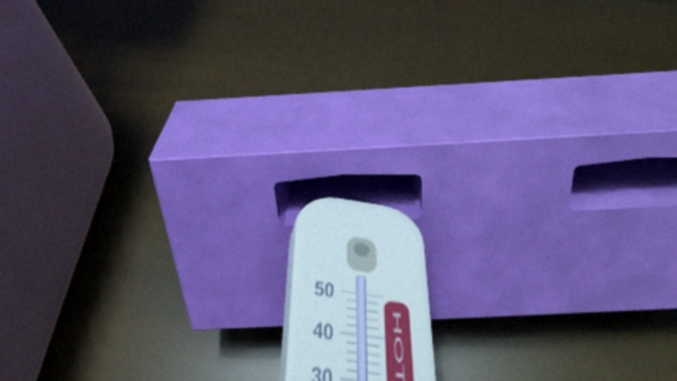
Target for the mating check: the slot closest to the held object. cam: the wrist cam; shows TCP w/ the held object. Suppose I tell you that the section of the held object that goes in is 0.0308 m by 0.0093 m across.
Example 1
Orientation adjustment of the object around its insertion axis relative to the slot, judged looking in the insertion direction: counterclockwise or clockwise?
counterclockwise
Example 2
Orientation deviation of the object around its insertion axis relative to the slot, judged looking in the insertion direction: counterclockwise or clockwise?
clockwise
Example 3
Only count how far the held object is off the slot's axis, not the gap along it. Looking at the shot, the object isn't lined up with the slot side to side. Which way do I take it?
Left
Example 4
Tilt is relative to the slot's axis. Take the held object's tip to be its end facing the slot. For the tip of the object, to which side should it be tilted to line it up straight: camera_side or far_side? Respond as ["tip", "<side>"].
["tip", "far_side"]
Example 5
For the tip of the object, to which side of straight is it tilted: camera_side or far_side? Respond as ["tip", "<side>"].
["tip", "camera_side"]
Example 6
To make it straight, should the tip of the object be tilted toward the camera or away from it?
The tip should be tilted 16° away from the camera.
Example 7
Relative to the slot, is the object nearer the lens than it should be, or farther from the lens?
Farther
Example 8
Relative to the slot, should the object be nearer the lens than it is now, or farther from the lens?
Nearer
